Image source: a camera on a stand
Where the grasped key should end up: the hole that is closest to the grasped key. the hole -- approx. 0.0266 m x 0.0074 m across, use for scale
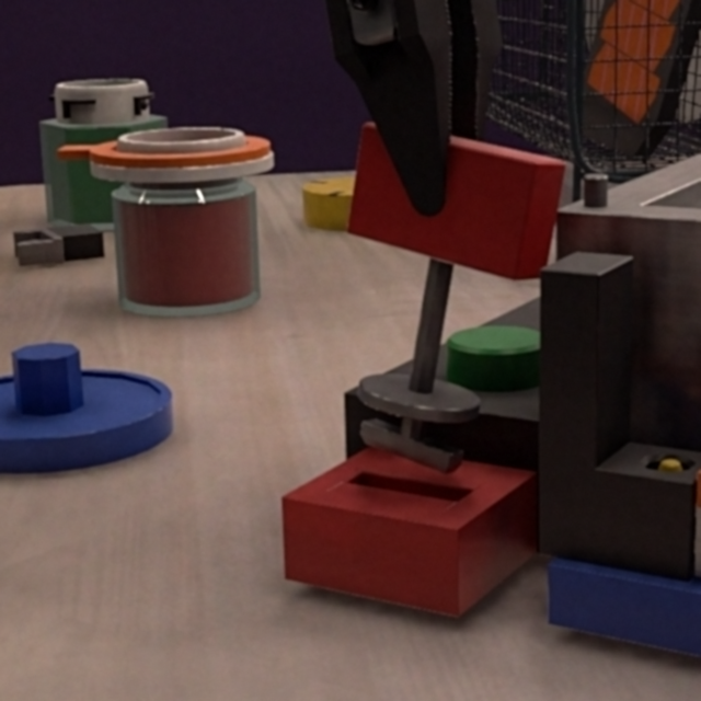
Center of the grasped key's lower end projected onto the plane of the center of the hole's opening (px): (409, 485)
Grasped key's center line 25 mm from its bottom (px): (427, 345)
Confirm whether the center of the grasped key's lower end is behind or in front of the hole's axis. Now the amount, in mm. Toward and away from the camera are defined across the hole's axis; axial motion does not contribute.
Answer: 0.1 mm in front
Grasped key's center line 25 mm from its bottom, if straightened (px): (406, 344)
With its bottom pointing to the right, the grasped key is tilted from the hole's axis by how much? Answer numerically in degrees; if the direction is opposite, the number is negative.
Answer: -10
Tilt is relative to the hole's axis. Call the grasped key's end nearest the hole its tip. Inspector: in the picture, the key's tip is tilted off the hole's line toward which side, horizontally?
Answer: Left
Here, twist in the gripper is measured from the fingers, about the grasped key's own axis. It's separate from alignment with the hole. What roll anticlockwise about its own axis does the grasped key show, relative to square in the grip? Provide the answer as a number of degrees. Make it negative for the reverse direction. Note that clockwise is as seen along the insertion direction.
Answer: -7
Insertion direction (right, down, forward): [0.03, 0.97, 0.25]
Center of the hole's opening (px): (408, 485)
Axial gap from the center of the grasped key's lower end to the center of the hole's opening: 6.2 mm
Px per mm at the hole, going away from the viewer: 1.6
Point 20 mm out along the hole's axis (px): (406, 396)
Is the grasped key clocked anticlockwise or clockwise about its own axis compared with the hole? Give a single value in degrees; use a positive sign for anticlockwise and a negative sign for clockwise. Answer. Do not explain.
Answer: -8
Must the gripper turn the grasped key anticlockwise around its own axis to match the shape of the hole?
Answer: Yes
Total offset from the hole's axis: 0.2 mm
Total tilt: 10°
